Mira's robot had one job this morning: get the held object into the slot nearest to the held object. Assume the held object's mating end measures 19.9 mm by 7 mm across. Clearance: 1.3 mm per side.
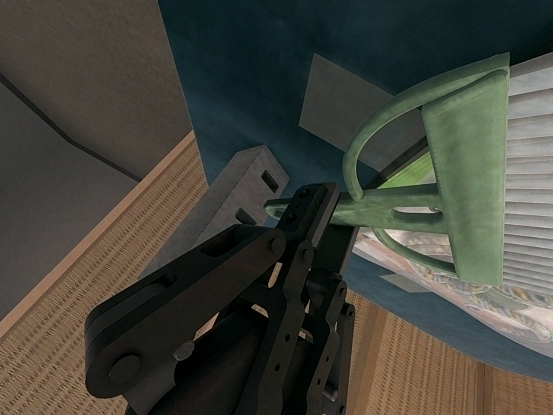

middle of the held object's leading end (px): (267, 209)
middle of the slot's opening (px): (246, 220)
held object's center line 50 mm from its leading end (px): (320, 210)
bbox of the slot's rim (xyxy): [235, 208, 256, 231]
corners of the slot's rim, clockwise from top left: (241, 208), (256, 222), (251, 231), (235, 216)
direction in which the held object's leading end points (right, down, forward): [-0.70, -0.01, 0.71]
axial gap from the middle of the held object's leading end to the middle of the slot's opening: 2.74 cm
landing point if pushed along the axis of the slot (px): (246, 208)
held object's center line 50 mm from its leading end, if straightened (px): (320, 212)
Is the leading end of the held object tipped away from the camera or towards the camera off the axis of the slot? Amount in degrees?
away, 1 degree
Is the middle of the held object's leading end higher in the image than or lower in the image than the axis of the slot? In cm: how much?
higher, 1.07 cm
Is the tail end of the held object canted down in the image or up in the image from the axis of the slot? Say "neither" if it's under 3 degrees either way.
neither
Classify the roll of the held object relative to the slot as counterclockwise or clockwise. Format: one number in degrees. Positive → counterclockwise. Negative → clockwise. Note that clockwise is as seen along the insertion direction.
0
